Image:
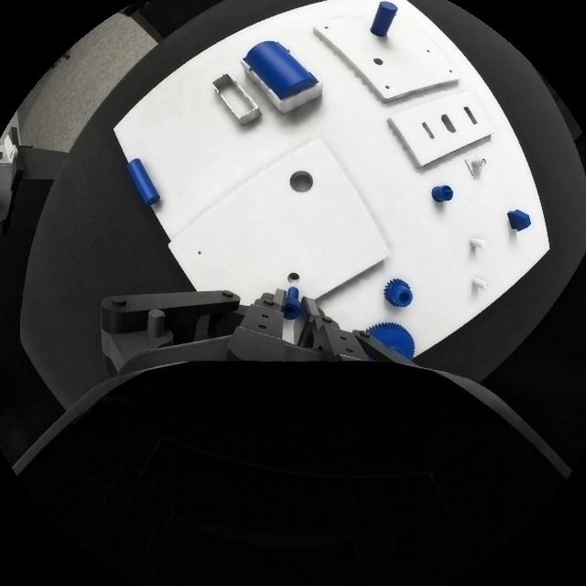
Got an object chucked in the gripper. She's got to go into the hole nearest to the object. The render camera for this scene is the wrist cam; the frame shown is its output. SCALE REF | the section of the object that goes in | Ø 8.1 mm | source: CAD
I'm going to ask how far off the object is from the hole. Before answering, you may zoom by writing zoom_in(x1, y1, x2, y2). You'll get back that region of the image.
zoom_in(250, 230, 350, 330)
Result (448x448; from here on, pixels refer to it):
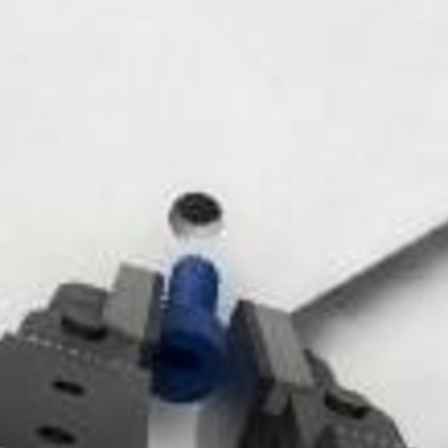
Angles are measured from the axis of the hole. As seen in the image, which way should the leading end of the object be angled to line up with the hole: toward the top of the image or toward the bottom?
bottom
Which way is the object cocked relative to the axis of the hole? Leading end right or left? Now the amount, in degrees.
Right, 1°
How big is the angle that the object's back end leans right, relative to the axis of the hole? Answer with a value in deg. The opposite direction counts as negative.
-1
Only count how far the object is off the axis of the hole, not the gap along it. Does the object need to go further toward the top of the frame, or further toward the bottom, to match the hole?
Further toward the top
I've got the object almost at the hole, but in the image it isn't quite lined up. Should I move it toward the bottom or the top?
top
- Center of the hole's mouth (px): (195, 218)
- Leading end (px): (195, 277)
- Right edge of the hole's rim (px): (222, 219)
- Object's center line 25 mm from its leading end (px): (181, 356)
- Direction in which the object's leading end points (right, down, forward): [0.08, -0.46, 0.89]
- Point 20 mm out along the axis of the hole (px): (188, 249)
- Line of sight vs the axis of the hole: 14°
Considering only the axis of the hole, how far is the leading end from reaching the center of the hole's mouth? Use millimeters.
Hard to tell when looking along the axis: probably 3 to 22 mm. A side view would help.
